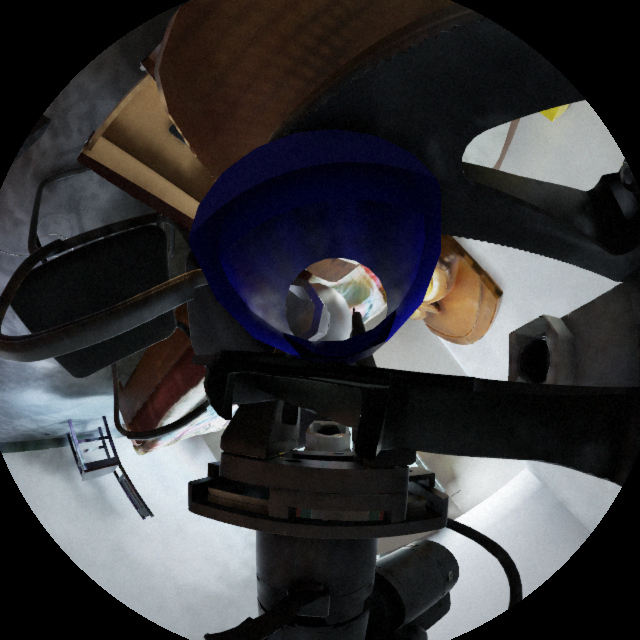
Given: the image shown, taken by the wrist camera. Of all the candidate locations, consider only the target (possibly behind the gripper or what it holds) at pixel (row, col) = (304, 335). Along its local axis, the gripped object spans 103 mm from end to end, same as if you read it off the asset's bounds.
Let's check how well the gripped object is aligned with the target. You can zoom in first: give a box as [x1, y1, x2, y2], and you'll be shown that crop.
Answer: [120, 140, 480, 500]
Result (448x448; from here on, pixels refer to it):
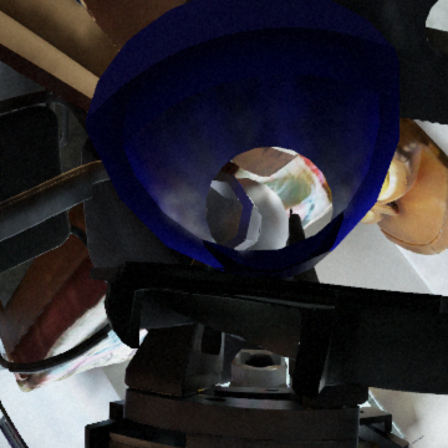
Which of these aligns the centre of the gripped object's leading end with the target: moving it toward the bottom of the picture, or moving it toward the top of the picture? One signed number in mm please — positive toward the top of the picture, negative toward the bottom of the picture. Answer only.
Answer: -1.1
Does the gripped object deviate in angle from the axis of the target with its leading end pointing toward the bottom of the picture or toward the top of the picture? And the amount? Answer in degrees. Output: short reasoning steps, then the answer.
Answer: Leading end at (206, 213)
50 mm back along its center line: (247, 229)
If it were straight, that would be at (248, 254)
The difference has a component of 24.0 px toward the top of the picture
At about 3.17 px/mm, that's 24.0 / 3.17 = 7.6 mm
Its tail end leans asin(7.6 / 50) = 9° that way, so its leading end points toward the bottom of the picture
So: Down, 9°
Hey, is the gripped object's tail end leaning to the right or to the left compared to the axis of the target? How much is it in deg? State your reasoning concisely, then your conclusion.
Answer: Leading end at (206, 213)
50 mm back along its center line: (247, 229)
If it were straight, that would be at (248, 254)
The difference has a component of 0.1 px to the left
At about 3.19 px/mm, that's 0.1 / 3.19 = 0.0 mm
Its tail end leans asin(0.0 / 50) = 0° that way
So: 0°
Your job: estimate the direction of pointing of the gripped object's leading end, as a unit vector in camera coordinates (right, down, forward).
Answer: [-0.12, -0.07, -0.99]
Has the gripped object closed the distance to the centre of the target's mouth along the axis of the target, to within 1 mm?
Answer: No
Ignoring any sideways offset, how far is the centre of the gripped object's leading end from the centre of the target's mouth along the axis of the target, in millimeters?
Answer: 7.2 mm
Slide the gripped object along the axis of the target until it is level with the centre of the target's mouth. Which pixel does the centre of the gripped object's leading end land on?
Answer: (191, 199)
